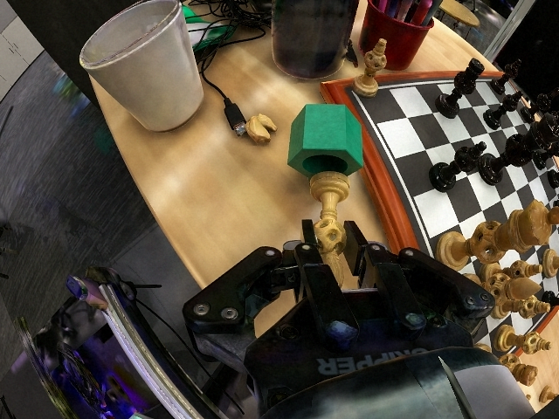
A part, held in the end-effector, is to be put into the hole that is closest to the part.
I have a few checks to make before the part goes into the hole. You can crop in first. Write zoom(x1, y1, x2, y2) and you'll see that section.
zoom(220, 120, 410, 310)
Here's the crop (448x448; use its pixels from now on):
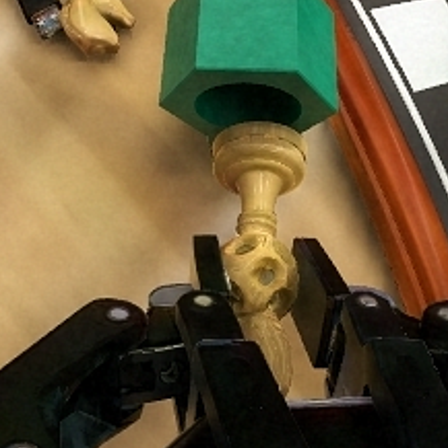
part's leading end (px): [259, 150]
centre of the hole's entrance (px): [247, 109]
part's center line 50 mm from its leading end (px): [254, 297]
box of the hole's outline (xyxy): [194, 82, 302, 131]
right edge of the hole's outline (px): [302, 111]
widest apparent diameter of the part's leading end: 95 px
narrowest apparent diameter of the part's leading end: 54 px
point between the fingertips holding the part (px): [250, 263]
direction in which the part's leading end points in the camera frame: [0.12, -0.88, 0.46]
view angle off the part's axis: 56°
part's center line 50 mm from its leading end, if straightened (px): [250, 305]
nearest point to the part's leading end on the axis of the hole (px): [247, 120]
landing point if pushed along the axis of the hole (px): [260, 139]
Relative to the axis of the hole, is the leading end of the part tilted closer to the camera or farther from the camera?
farther
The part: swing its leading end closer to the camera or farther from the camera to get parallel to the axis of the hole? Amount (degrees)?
closer, 12°
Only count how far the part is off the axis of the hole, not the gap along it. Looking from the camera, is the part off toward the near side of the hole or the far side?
Far side
